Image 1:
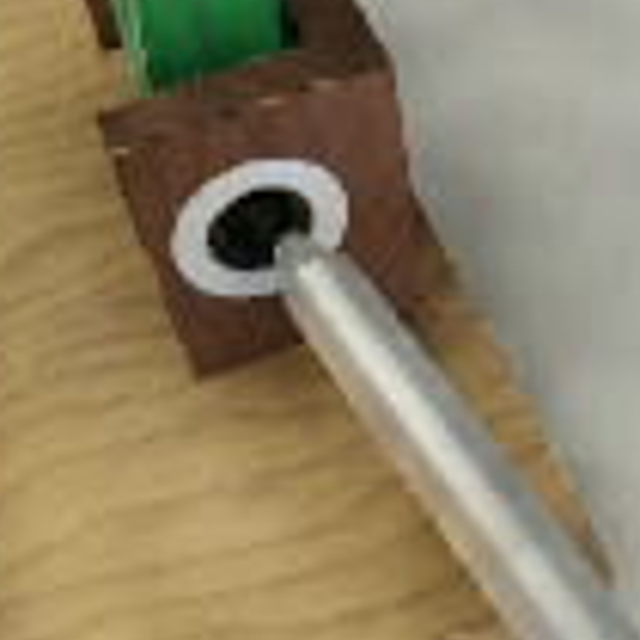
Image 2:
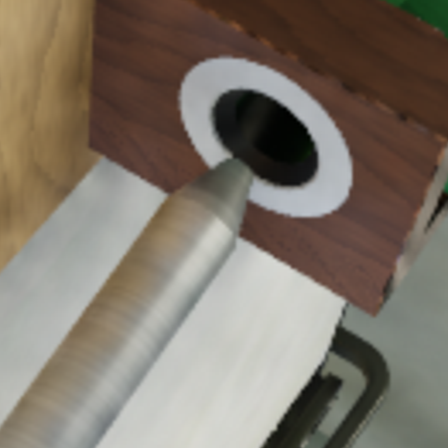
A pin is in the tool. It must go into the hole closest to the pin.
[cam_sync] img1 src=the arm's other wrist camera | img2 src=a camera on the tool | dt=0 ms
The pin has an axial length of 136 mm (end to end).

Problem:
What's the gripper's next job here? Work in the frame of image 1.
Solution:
Tilt the pin's tail end 10° to the left, pivoting on its leading end. Move the pin 2 mm to the left and 1 mm nearer to the camera. Then guide it straight in.
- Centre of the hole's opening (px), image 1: [260, 229]
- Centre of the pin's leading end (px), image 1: [289, 244]
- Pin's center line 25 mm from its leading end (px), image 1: [397, 390]
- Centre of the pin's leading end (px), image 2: [240, 167]
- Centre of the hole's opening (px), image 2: [264, 139]
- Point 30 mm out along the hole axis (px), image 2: [97, 340]
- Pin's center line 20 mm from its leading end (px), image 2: [134, 316]
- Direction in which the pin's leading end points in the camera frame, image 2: [0.56, -0.79, 0.24]
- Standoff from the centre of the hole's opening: 3 mm
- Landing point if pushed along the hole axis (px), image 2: [254, 150]
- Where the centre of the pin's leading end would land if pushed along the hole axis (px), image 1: [282, 227]
